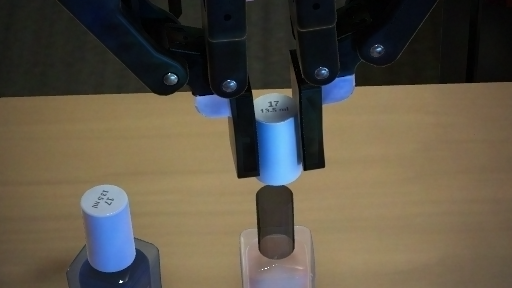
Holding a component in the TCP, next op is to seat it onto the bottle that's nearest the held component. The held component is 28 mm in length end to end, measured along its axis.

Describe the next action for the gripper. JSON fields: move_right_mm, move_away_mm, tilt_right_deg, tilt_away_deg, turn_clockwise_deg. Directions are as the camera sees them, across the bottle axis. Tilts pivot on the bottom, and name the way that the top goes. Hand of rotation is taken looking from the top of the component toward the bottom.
{"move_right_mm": -1.3, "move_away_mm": -4.0, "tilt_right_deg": 0, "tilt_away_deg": -1, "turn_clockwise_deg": 0}
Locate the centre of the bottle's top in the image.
(274, 196)
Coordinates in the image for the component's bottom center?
(277, 169)
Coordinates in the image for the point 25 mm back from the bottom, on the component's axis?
(274, 113)
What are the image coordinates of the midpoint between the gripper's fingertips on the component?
(277, 155)
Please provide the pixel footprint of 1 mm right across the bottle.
2.9
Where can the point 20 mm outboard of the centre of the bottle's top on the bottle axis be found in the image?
(272, 153)
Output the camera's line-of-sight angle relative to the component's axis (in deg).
48.8°
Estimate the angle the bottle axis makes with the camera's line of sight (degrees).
46.5°
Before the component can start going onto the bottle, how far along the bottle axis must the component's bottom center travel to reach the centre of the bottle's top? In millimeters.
9 mm
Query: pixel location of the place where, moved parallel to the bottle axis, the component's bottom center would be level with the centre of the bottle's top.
(277, 188)
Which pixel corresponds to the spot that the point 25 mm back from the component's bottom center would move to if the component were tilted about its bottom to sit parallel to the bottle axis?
(274, 114)
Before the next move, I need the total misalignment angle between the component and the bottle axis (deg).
1.3°
